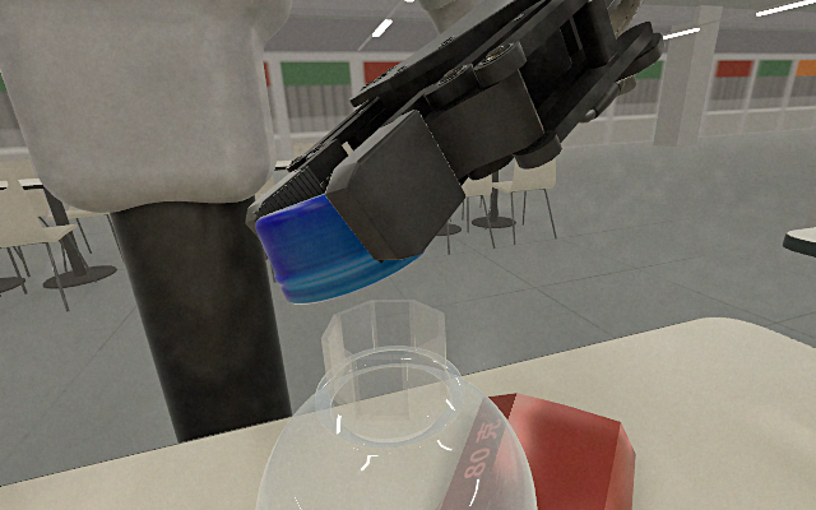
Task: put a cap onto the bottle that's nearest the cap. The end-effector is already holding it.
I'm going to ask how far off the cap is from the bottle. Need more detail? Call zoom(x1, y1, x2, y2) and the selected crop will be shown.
zoom(150, 80, 450, 380)
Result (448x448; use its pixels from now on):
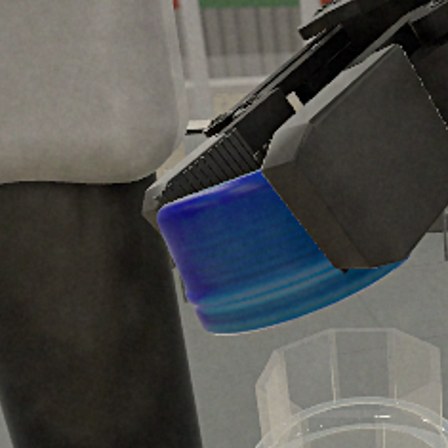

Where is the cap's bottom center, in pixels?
(310, 283)

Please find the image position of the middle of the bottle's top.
(351, 365)

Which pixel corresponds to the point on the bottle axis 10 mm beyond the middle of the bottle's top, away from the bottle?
(346, 298)

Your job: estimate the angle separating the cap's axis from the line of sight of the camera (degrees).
77°

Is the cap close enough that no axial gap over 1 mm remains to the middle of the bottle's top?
no

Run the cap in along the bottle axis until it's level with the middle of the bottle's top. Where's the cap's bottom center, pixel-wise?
(316, 348)

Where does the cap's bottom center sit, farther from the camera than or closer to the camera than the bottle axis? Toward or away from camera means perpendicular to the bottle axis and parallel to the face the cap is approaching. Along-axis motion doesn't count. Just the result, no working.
farther

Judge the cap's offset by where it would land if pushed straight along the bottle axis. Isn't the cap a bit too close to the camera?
No

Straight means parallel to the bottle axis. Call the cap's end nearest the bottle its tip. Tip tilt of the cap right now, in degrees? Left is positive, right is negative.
-16°

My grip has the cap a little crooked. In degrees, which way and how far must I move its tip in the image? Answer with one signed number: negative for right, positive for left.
16°

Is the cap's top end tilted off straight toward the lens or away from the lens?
Away from the lens, 6 degrees.

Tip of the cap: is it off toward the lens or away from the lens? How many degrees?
Toward the lens, 6°
